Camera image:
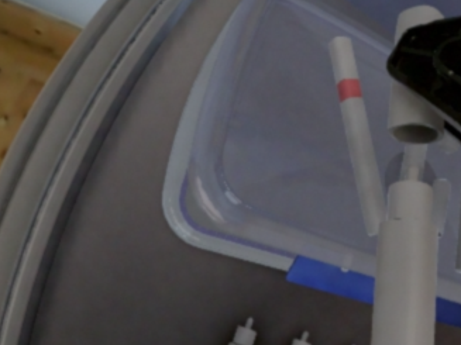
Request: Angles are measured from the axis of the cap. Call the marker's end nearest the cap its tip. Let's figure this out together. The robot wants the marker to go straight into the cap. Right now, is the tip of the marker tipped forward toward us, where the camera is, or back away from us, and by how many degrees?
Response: Back away from us, 4 degrees.
